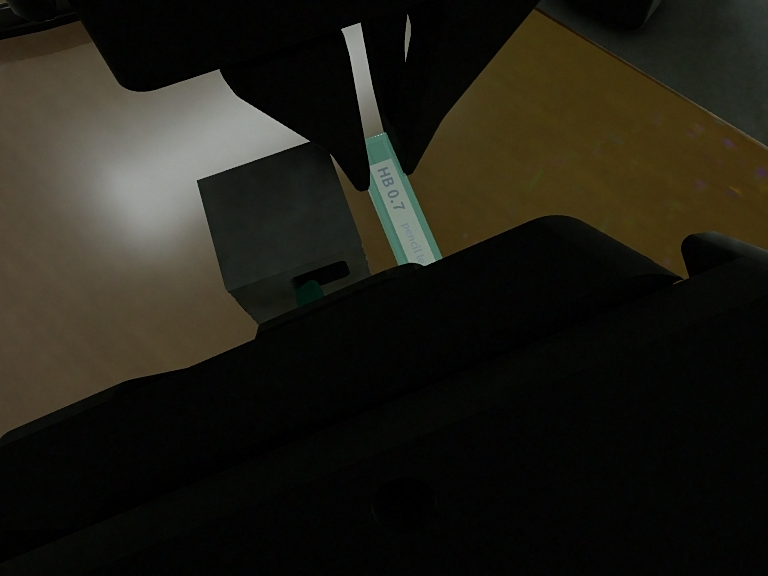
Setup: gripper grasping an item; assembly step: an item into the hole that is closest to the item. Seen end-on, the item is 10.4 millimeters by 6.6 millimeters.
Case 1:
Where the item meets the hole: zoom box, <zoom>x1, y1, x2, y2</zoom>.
<zoom>250, 190, 400, 340</zoom>
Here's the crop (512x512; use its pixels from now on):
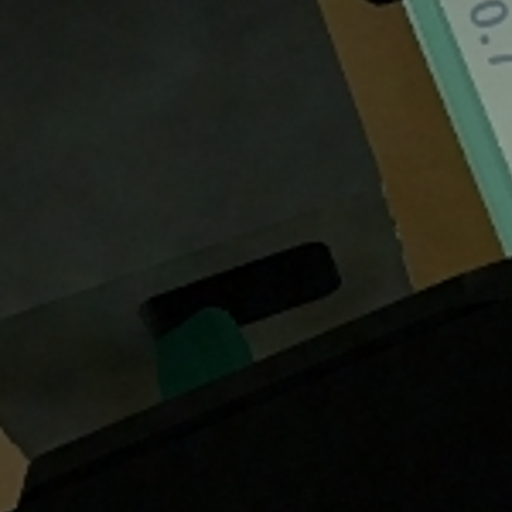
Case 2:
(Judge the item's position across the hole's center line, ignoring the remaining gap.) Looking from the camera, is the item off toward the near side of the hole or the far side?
Far side
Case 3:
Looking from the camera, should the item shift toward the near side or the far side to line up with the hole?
Near side
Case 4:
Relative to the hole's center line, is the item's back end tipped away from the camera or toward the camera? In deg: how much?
toward, 0.8°
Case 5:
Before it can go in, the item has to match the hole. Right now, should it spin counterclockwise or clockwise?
clockwise
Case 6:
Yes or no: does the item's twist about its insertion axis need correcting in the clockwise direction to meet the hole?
Yes
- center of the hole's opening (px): [241, 296]
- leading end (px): [191, 326]
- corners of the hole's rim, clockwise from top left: [131, 304], [324, 236], [345, 290], [162, 354]
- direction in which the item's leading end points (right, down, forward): [-0.32, -0.87, 0.38]
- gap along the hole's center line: 0 mm
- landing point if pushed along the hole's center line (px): [189, 322]
